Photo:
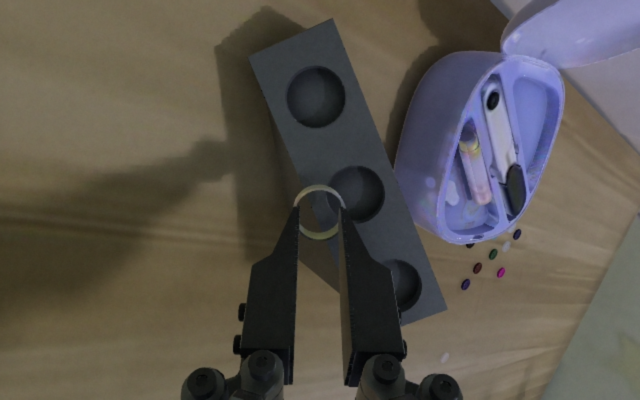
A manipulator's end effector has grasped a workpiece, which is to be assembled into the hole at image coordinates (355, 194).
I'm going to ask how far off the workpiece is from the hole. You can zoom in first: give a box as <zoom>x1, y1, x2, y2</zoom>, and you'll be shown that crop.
<zoom>210, 60, 460, 310</zoom>
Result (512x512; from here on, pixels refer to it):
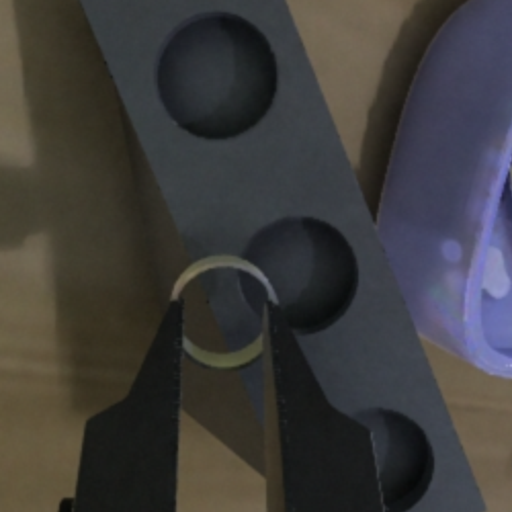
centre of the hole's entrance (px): (297, 276)
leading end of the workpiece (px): (222, 306)
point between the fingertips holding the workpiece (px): (223, 303)
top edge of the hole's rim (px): (298, 215)
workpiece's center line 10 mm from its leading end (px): (224, 316)
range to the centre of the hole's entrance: 17.0 cm
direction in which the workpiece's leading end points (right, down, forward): [-0.04, -0.14, 0.99]
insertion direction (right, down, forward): [0.04, -0.15, 0.99]
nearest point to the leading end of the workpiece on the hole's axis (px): (299, 283)
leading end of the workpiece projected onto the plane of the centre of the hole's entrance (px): (224, 298)

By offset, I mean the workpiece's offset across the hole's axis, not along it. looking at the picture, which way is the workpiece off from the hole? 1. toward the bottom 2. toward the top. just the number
1

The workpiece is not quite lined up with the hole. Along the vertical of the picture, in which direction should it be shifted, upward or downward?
Upward
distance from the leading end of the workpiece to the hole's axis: 15.1 mm
